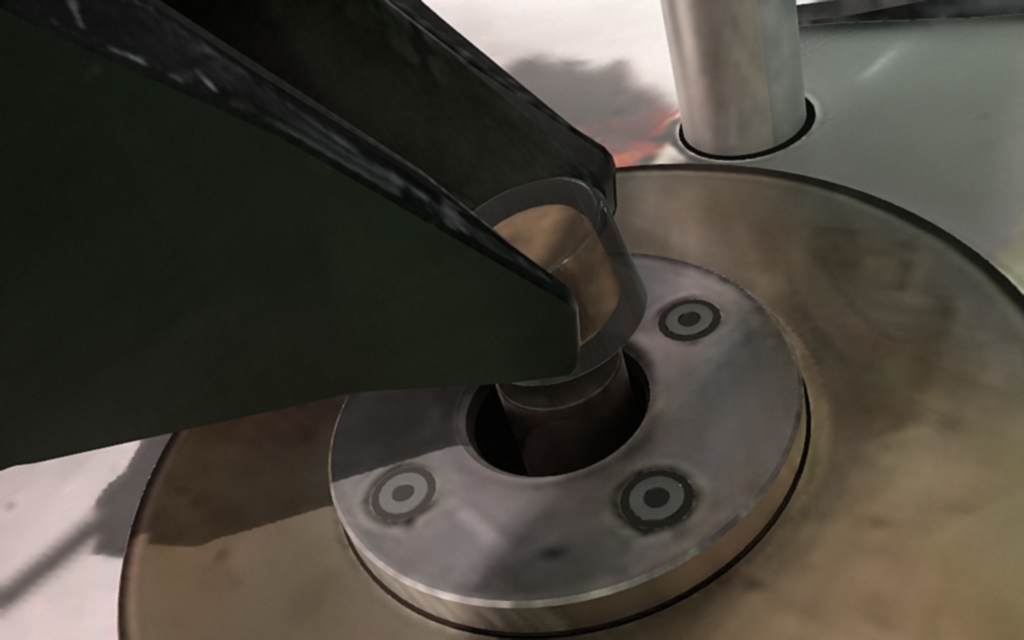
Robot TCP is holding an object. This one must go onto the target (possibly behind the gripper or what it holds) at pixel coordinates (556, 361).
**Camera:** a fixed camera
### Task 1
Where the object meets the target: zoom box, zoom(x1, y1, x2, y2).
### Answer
zoom(390, 90, 720, 420)
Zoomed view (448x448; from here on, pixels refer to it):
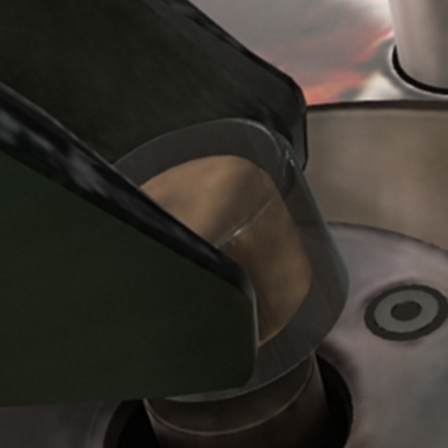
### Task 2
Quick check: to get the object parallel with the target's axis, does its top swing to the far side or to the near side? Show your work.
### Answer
If it were straight, the object would be seen about 51° from end-on
It's seen about 54° from end-on
Its top leans 54 - 51 = 3° to the far side, so its leading end points to the near side
Answer: Near side
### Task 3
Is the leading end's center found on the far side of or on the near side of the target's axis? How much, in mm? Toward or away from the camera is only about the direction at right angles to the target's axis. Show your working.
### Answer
Leading end at (238, 317), target at (226, 369)
Gap along the axis ≈ 4.3 mm
Pushed straight on, it lands at (247, 347)
Its miss has a component of 14.3 px to the far side
Scale that way ≈ 6.27 px/mm
Offset = 14.3 / 6.27 = 2.3 mm
Answer: Far side, 2.3 mm
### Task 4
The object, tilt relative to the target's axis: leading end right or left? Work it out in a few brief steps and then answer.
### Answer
Leading end at (238, 317)
10 mm back along its center line: (199, 245)
If it were straight, that would be at (215, 242)
The difference has a component of 16.6 px left
At about 10.12 px/mm, that's 16.6 / 10.12 = 1.6 mm
Its top leans asin(1.6 / 10) = 9° that way, so its leading end points right
Answer: Right
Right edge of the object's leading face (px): (347, 267)
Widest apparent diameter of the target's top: 177 px
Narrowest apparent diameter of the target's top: 116 px
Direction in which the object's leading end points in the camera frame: [0.41, 0.71, 0.57]
